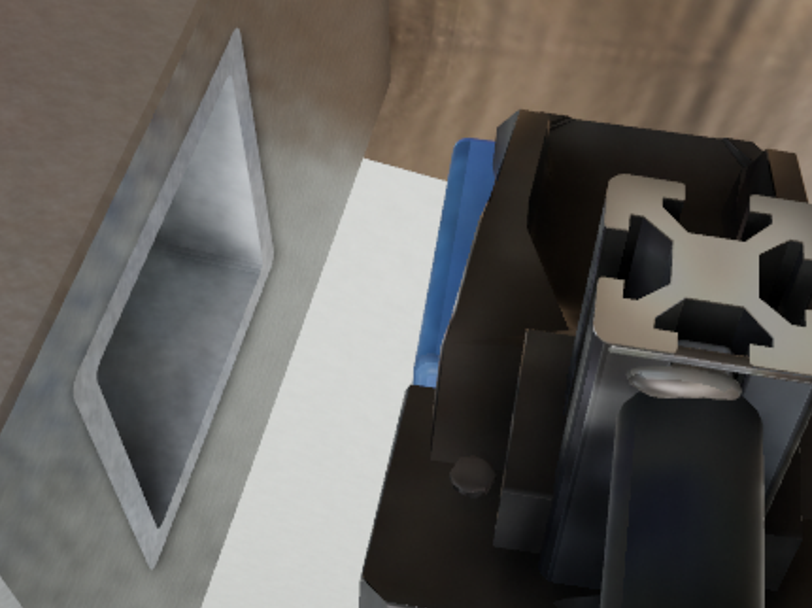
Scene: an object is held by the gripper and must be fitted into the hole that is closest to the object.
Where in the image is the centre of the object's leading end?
(424, 359)
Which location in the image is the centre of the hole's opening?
(193, 310)
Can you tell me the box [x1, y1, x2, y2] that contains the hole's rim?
[94, 69, 263, 532]
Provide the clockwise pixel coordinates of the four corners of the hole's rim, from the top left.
(230, 69), (263, 265), (158, 532), (94, 373)
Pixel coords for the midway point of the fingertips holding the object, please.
(597, 307)
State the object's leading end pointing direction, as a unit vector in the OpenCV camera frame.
[-0.99, -0.13, -0.04]
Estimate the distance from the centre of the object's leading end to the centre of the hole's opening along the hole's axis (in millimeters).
21
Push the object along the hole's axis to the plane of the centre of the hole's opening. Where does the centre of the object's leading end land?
(193, 307)
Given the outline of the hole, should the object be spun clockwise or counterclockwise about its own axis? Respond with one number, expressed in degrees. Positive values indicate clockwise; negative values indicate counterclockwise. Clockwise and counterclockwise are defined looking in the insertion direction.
-16
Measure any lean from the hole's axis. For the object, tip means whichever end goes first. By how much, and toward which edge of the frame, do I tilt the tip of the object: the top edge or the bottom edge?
5° toward the top edge
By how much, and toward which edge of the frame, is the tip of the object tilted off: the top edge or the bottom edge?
5° toward the bottom edge
